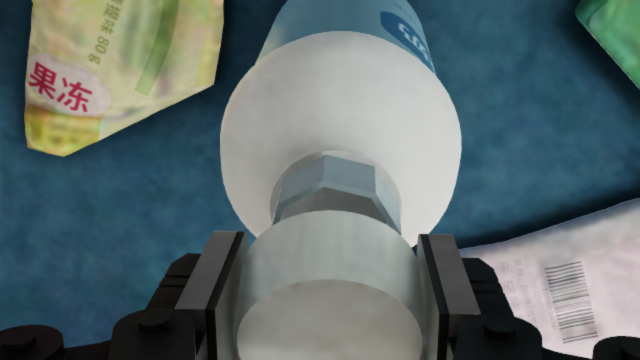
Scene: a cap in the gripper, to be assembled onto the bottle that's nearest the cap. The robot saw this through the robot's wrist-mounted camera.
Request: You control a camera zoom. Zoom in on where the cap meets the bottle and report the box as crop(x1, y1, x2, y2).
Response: crop(200, 80, 480, 360)
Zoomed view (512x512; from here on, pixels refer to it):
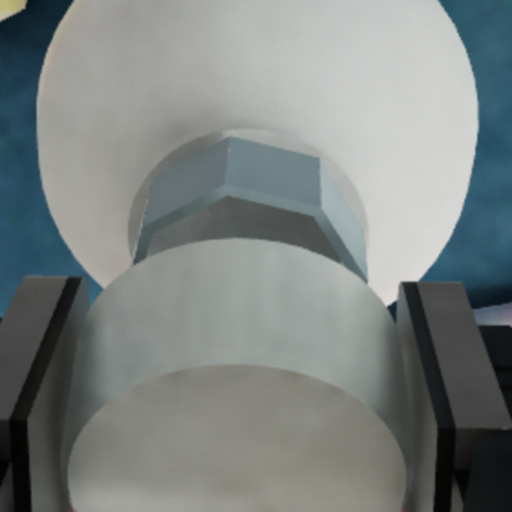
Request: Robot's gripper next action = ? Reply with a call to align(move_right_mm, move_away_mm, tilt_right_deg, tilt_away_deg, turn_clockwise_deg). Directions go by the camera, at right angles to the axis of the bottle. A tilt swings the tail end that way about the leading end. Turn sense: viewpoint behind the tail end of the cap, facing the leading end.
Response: align(0.1, 1.7, -2, -11, 0)
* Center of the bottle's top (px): [244, 294]
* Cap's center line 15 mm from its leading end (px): [237, 468]
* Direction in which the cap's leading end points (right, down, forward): [0.02, -0.60, 0.80]
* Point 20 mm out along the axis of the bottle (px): [237, 388]
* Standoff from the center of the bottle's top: 0.018 m
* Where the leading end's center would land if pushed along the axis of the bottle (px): [244, 282]
